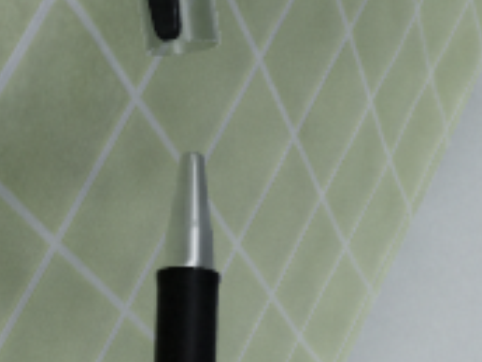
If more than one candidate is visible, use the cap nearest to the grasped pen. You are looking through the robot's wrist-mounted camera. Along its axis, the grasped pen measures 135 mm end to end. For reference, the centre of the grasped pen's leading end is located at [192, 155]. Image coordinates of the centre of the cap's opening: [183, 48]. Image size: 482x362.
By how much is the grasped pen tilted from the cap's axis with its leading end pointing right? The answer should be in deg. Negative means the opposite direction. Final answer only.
10
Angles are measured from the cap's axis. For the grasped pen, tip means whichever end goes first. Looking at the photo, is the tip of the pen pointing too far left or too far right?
It's pointing too far right.
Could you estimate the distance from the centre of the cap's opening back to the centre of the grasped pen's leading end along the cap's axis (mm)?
13.2 mm
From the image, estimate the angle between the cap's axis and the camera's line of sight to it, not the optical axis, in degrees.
81°
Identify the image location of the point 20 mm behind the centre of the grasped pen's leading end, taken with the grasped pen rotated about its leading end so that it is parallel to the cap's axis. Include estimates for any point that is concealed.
[214, 306]
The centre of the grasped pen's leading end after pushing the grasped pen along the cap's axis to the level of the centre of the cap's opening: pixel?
[176, 46]
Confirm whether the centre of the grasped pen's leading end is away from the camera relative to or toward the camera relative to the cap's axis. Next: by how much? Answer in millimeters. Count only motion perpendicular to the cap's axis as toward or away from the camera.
toward, 2.1 mm
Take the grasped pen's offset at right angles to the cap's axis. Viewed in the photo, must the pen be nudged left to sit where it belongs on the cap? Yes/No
No
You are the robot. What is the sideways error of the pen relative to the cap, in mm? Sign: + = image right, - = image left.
-0.9 mm
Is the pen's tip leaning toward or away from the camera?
It's leaning away from the camera.
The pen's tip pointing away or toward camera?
away
